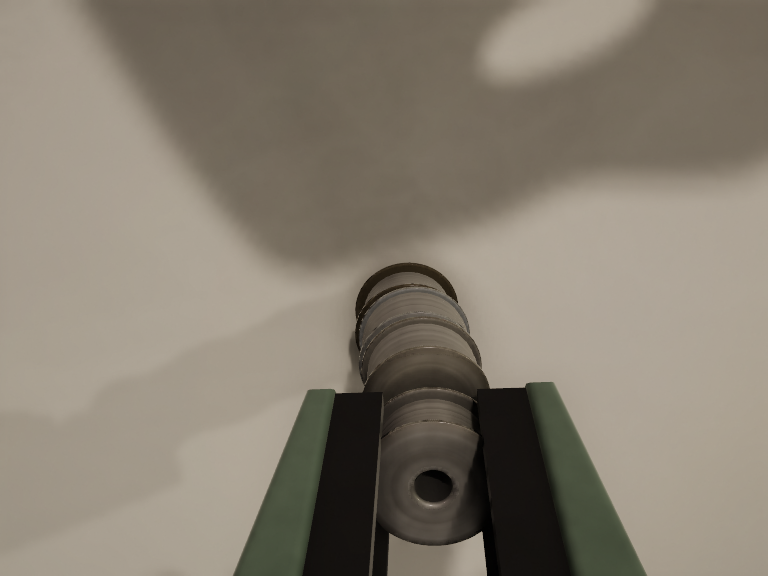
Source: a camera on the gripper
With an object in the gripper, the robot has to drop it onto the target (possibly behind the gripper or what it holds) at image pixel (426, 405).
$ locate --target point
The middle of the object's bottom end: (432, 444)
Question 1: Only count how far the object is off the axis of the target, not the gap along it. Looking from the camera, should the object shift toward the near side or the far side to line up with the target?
Near side
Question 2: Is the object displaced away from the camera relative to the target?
Yes
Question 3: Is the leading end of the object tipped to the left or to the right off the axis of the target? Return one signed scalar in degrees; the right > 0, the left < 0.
4
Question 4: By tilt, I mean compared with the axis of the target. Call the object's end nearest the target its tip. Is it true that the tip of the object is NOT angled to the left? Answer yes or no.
yes
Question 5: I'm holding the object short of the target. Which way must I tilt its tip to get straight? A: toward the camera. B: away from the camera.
A
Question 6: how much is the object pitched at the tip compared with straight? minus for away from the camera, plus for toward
-7°
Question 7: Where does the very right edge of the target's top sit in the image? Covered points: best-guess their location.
(492, 395)
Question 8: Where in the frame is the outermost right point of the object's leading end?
(499, 437)
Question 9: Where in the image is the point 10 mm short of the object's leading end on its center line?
(433, 481)
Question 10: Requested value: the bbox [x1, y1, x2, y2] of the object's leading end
[365, 385, 499, 500]
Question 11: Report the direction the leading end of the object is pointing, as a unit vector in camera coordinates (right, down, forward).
[0.05, -0.34, 0.94]
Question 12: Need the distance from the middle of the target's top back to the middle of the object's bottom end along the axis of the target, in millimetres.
5.7
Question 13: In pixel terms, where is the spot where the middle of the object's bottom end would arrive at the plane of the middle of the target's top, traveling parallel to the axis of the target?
(429, 423)
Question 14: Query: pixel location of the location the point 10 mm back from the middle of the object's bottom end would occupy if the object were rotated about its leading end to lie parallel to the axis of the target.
(438, 487)
